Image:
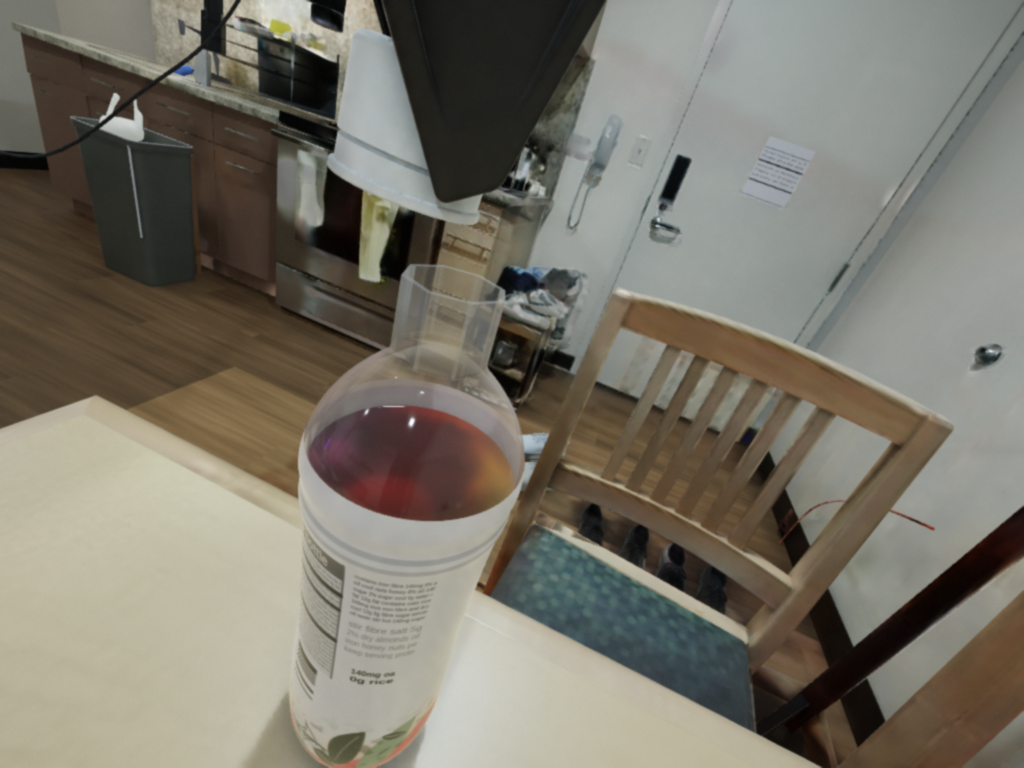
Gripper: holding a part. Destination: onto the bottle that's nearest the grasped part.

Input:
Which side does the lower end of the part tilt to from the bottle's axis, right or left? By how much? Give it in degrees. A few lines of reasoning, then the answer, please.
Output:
Lower end at [406, 194]
10 mm back along its center line: [419, 144]
If it were straight, that would be at [414, 142]
The difference has a component of 5.1 px right
At about 5.2 px/mm, that's 5.1 / 5.2 = 1.0 mm
Its top leans asin(1.0 / 10) = 6° that way, so its lower end points left
Final answer: left, 6°

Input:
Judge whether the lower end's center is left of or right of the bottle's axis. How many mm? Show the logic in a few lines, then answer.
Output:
Lower end at [406, 194], bottle at [457, 282]
Gap along the axis ≈ 16.0 mm
Pushed straight on, it lands at [395, 266]
Its miss has a component of 63.4 px left
Scale that way ≈ 4.38 px/mm
Offset = 63.4 / 4.38 = 14.5 mm
Final answer: left, 14.5 mm
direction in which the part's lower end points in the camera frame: [-0.37, 0.81, 0.44]
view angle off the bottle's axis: 73°
